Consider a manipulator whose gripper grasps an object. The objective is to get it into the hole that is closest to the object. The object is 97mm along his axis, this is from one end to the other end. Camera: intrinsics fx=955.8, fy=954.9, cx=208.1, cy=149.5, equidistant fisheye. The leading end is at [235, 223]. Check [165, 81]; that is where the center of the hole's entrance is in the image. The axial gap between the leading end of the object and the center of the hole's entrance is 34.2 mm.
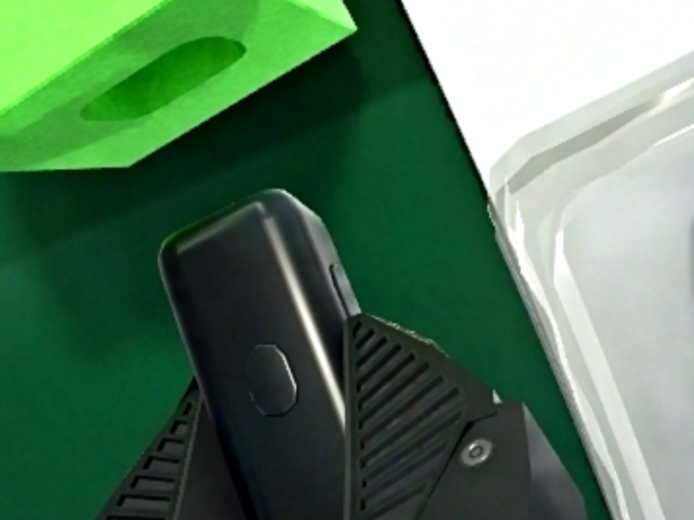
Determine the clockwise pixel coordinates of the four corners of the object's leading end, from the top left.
[149, 237], [273, 176], [314, 210], [204, 263]
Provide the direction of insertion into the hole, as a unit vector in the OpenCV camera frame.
[-0.44, -0.88, 0.18]
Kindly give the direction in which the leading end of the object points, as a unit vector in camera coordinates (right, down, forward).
[-0.32, -0.85, 0.42]
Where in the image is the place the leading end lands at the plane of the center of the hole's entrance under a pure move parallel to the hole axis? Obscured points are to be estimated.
[166, 81]
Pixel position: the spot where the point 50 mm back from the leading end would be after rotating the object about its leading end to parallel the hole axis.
[341, 437]
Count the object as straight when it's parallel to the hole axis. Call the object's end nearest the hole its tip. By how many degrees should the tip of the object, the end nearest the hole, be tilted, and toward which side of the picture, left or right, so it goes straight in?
5° to the left
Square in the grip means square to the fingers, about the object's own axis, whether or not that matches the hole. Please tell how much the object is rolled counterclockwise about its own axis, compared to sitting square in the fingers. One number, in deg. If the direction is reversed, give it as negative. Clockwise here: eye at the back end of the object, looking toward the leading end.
-7
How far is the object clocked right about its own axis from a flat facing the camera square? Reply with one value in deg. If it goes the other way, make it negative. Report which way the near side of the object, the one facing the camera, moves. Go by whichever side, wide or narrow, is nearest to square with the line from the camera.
-15
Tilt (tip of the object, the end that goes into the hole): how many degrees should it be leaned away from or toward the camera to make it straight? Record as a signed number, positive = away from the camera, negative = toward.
-14°
